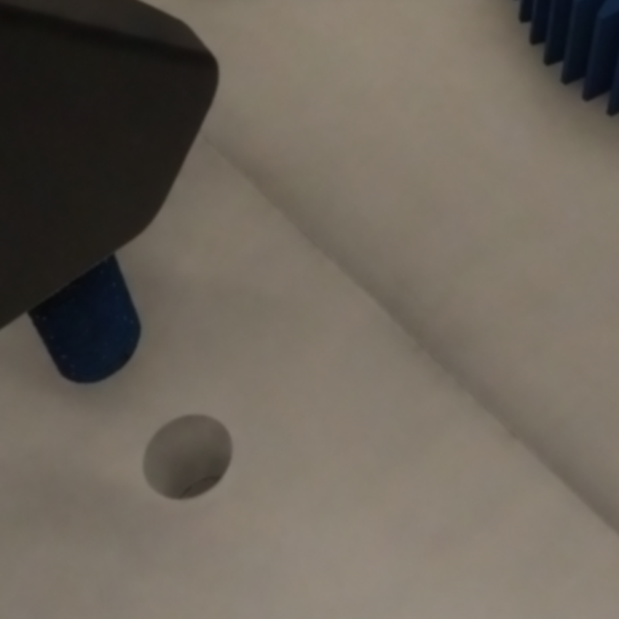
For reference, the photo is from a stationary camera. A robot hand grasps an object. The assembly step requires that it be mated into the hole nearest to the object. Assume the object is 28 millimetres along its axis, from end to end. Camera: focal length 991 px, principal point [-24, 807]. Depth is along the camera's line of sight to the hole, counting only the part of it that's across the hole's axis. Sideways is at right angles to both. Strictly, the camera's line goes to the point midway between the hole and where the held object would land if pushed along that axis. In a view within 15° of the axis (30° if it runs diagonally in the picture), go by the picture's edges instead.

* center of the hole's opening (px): [186, 455]

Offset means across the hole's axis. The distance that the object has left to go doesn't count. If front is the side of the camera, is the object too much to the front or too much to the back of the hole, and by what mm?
Too much to the back, 4.9 mm.

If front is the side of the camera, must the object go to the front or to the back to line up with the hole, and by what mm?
To the front, 4.9 mm.
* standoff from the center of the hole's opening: 16.2 mm

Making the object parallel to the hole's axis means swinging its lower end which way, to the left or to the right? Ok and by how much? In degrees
right, 2 degrees
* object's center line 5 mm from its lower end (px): [80, 305]
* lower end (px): [96, 342]
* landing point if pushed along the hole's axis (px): [143, 432]
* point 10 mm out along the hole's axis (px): [163, 404]
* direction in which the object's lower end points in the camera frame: [0.39, 0.19, 0.90]
